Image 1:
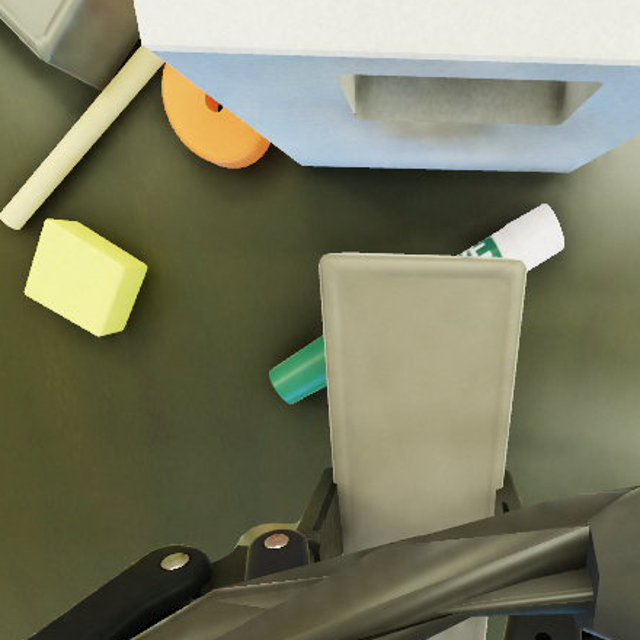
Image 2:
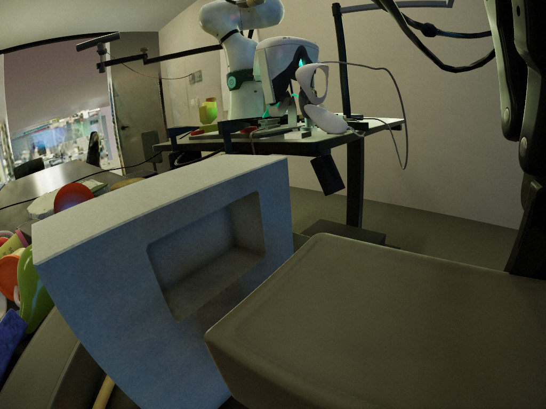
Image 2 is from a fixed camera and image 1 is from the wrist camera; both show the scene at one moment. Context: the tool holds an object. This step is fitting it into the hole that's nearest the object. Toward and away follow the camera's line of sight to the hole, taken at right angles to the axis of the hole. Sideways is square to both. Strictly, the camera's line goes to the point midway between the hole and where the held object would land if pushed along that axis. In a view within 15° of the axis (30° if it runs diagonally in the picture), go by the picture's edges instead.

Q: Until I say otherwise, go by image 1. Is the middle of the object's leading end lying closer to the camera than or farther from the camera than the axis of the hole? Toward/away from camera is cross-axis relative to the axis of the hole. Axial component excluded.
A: farther
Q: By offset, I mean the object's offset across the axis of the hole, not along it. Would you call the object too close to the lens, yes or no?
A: No
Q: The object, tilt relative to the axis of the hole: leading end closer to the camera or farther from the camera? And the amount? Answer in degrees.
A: 1 degree closer
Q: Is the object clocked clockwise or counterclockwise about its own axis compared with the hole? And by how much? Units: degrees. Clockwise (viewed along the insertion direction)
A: 1 degree counterclockwise
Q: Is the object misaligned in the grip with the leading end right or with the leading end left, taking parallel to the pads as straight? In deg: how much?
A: 0 degrees
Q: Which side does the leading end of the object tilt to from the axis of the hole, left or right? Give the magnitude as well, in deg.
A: 1 degree right
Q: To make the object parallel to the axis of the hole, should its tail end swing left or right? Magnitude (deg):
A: 1 degree right
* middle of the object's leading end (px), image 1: (424, 255)
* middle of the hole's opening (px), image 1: (464, 103)
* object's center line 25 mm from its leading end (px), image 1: (421, 358)
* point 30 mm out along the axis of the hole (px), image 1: (457, 262)
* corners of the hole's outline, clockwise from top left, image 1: (334, 73), (606, 82), (559, 125), (356, 119)
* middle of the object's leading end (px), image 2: (275, 311)
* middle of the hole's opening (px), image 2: (218, 253)
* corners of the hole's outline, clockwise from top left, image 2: (144, 246), (258, 189), (266, 256), (176, 324)
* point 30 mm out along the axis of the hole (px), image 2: (295, 282)
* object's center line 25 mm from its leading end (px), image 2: (365, 346)
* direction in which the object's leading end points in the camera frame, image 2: [-0.80, -0.16, 0.57]
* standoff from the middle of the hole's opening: 28.6 mm
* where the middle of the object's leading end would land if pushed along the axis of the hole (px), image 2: (205, 277)
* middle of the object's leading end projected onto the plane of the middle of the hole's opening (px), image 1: (426, 109)
